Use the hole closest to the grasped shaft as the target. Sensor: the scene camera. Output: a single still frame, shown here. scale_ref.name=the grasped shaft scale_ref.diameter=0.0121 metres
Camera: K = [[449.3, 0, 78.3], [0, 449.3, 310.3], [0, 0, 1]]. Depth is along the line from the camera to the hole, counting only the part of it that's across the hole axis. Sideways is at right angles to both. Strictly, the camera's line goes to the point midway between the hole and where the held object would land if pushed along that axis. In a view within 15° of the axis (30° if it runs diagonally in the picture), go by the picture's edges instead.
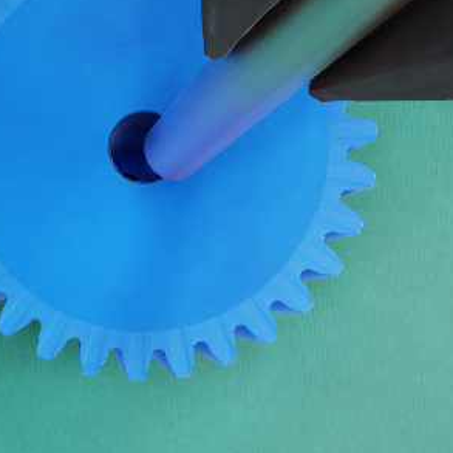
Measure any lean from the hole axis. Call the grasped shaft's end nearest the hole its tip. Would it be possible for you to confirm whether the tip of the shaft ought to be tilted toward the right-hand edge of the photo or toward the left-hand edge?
It ought to be tilted toward the right-hand edge.
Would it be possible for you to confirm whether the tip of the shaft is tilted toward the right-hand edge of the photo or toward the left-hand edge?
It is tilted toward the left-hand edge.
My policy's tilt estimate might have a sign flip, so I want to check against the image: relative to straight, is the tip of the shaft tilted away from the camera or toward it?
The tip is tilted toward the camera.
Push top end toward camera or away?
toward
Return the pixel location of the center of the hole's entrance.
(144, 147)
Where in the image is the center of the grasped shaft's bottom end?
(171, 151)
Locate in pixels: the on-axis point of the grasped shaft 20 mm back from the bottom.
(227, 97)
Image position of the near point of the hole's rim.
(127, 177)
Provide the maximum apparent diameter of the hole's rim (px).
68
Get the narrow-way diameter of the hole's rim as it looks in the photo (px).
66
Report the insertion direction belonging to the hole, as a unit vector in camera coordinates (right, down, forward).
[0.00, -0.04, 1.00]
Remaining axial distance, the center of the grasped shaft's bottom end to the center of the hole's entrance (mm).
3.0 mm
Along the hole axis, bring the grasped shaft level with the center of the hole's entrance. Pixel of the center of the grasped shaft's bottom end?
(168, 156)
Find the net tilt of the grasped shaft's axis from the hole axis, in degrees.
15
